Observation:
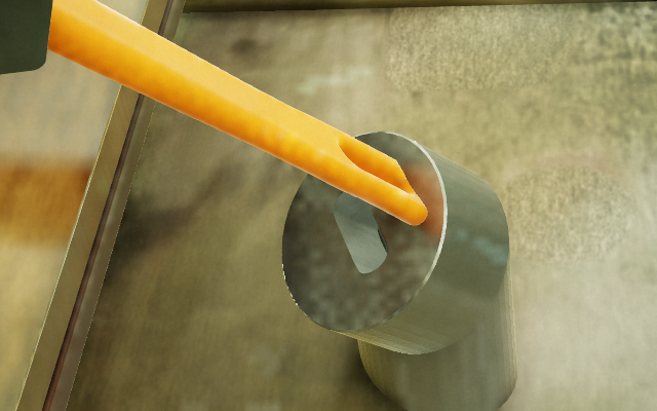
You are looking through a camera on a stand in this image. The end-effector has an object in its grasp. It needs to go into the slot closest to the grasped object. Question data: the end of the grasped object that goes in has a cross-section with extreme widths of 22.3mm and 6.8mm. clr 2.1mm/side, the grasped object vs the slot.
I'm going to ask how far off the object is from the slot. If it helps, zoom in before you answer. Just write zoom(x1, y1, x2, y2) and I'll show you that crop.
zoom(250, 40, 610, 400)
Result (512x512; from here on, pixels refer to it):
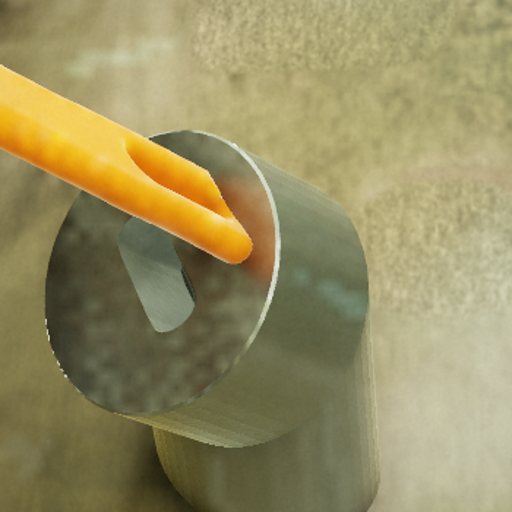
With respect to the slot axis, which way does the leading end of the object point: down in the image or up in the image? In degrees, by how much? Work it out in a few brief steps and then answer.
Leading end at (223, 220)
50 mm back along its center line: (51, 138)
If it were straight, that would be at (47, 138)
The difference has a component of 1.9 px up in the image
At about 6.02 px/mm, that's 1.9 / 6.02 = 0.3 mm
Its back end leans asin(0.3 / 50) = 0° that way
Final answer: 0°
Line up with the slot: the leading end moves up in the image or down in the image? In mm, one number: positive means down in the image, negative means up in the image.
13.6
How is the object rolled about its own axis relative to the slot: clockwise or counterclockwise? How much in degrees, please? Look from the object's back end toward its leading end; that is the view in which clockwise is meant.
6° counterclockwise
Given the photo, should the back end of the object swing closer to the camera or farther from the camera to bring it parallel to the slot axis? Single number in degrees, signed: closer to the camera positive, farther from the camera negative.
-1
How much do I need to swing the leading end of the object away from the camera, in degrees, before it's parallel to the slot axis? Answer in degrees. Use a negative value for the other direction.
-1
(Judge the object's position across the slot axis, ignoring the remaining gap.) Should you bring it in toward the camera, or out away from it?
Out away from it
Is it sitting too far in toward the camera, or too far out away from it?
Too far in toward the camera
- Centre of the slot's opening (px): (155, 270)
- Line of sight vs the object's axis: 39°
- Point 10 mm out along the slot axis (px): (122, 256)
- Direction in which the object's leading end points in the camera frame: [0.61, 0.27, 0.75]
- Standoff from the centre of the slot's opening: 1.0 mm
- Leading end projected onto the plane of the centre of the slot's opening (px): (226, 221)
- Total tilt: 1°
